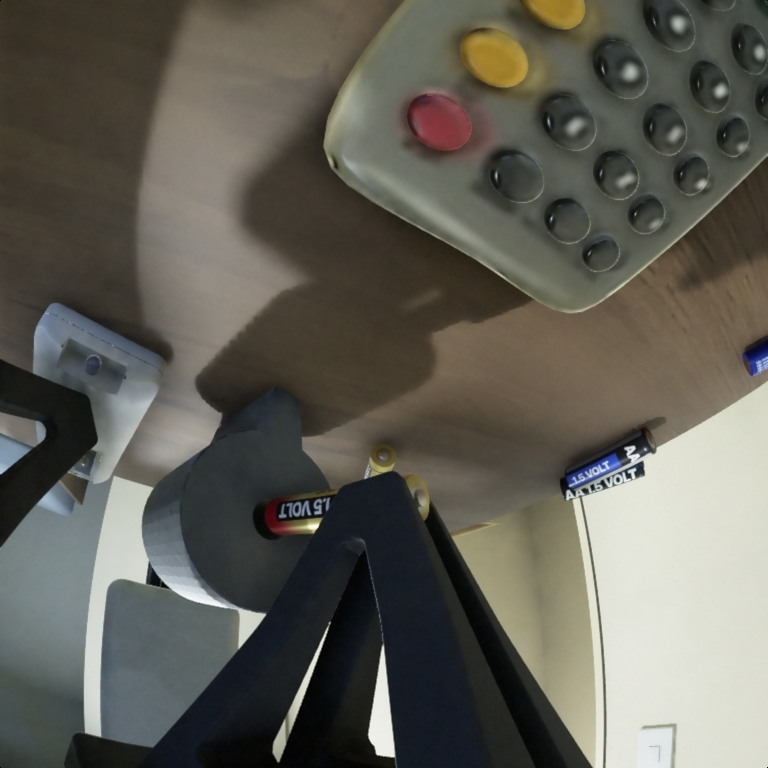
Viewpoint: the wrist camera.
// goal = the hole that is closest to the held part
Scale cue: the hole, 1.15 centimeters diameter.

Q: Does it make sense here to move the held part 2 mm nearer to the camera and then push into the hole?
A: No. Swing the held part's rear end 6° toward the top of the picture and 6° nearer to the camera, pivoting on its leading end. Then make that move, and slide it straight in.
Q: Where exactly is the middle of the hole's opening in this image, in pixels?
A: [271, 519]
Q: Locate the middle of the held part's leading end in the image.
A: [278, 516]
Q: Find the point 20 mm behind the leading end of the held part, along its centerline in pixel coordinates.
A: [332, 510]
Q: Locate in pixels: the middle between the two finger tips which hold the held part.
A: [386, 490]
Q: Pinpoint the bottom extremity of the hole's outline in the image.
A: [276, 539]
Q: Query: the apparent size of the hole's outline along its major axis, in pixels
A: 42
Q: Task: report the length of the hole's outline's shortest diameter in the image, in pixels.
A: 35
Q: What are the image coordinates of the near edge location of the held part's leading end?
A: [264, 519]
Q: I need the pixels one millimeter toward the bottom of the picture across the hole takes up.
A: 3.6
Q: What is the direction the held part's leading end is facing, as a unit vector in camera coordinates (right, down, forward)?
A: [-0.83, 0.29, 0.48]
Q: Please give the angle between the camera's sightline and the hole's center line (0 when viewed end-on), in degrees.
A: 33
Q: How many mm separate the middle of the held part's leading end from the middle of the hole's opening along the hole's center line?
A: 1 mm
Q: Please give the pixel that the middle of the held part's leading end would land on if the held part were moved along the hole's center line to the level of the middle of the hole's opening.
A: [276, 516]
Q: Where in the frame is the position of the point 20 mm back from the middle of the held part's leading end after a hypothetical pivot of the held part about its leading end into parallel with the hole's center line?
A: [324, 504]
